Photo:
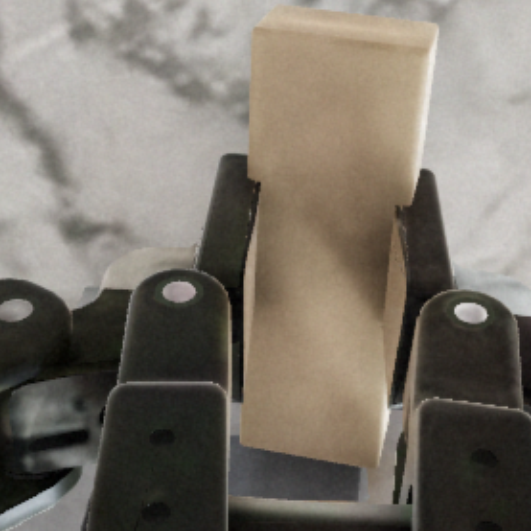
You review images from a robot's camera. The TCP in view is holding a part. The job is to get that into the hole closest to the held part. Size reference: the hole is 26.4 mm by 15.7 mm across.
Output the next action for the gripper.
Twist the part 13 degrees counterclockwise, as seen from its tail end. Shift the part 3.8 mm left and 8.6 mm towards the camera. Then slide it straight in.
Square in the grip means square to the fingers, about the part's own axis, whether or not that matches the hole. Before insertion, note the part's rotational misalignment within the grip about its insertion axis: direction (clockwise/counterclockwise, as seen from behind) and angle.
Clockwise, 10°
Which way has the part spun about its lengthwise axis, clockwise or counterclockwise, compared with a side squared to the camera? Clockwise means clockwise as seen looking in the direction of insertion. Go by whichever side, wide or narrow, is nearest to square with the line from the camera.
clockwise
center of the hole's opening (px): [292, 467]
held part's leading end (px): [315, 433]
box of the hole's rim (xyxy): [213, 435, 369, 501]
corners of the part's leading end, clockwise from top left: [258, 398], [388, 421], [377, 472], [238, 446]
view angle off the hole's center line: 47 degrees
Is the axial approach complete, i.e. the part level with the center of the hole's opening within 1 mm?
yes
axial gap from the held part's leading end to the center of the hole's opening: 0.4 mm
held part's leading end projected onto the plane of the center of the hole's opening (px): [315, 435]
